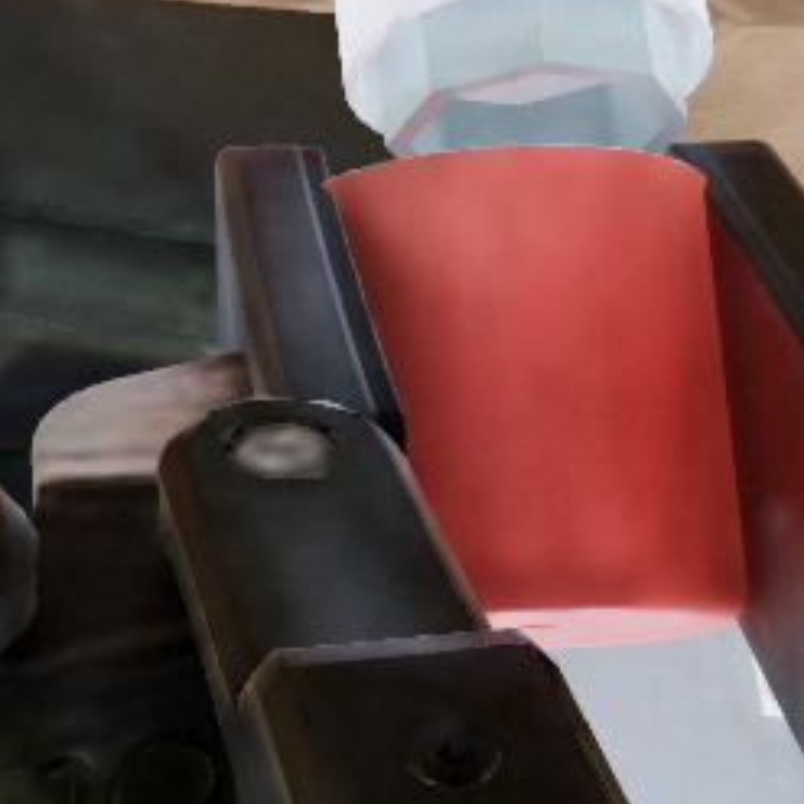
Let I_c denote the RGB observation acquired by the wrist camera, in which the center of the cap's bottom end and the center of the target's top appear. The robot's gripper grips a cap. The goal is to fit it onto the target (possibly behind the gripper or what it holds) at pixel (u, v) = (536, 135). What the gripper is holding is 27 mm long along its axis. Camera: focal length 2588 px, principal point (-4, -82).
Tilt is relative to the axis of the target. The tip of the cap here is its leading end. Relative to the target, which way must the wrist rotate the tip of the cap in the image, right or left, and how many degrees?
Left, 2 degrees
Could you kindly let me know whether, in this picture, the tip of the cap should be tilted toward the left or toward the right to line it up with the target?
The tip should be tilted toward the left.
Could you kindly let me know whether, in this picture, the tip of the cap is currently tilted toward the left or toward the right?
The tip is tilted toward the right.
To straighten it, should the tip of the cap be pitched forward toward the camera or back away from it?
The tip should be pitched back away from the camera.
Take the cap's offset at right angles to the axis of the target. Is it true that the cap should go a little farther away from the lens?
No
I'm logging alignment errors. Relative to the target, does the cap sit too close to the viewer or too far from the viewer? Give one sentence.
It sits too far from the viewer.
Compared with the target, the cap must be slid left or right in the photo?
Right
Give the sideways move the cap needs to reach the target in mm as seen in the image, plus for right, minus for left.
+3 mm
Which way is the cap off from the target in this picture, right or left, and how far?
Left, 3 mm
